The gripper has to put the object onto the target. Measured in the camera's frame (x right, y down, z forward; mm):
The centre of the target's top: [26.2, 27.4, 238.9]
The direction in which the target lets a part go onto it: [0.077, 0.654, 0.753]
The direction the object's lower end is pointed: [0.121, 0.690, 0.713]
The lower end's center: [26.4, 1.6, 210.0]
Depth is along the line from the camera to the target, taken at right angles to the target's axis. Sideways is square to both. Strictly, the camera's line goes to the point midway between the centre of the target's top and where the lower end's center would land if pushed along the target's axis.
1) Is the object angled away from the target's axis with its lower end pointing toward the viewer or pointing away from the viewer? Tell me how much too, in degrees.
3° toward
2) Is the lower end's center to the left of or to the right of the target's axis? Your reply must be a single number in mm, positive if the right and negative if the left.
3.2
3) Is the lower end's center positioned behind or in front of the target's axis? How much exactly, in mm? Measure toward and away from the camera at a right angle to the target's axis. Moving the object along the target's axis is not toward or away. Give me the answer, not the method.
0.8 mm behind
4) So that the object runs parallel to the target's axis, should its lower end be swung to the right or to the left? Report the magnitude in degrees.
3° left
